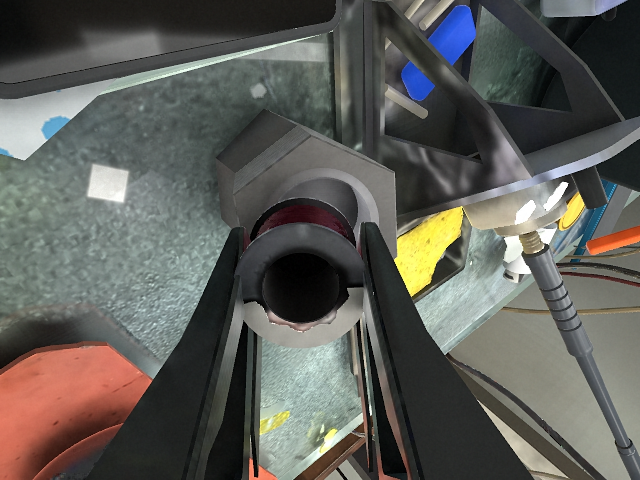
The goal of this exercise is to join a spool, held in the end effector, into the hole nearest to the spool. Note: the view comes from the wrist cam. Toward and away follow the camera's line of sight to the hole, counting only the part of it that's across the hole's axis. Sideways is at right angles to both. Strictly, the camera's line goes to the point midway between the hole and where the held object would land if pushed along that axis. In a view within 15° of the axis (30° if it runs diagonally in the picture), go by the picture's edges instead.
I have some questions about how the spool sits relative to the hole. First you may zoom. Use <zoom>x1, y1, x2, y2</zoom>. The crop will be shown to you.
<zoom>150, 110, 440, 400</zoom>
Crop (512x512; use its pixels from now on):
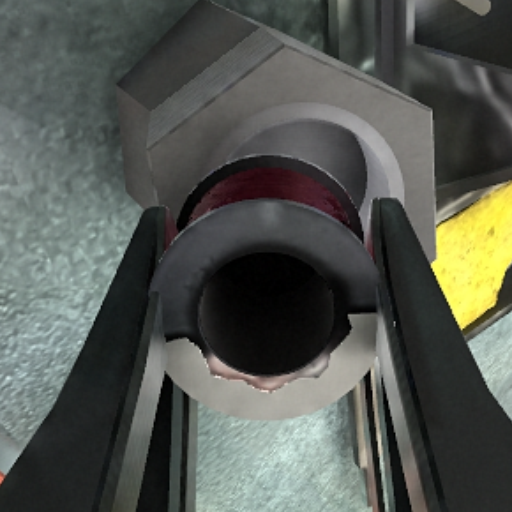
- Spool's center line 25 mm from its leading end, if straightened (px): (294, 315)
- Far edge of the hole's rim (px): (334, 283)
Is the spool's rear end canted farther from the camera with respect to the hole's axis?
No
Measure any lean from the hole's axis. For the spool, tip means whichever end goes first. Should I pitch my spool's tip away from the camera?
No.
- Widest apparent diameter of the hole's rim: 183 px
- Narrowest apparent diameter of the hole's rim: 170 px
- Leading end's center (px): (269, 245)
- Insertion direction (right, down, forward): [-0.17, -0.34, 0.92]
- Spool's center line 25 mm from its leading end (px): (267, 313)
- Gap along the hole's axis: 9 mm
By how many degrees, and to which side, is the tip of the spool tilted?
7° to the right
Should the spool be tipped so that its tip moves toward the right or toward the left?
Its tip should move toward the left.
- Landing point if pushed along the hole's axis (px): (262, 225)
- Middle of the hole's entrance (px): (301, 208)
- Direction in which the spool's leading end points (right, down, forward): [-0.03, -0.33, 0.94]
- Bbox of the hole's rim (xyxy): [209, 118, 390, 291]
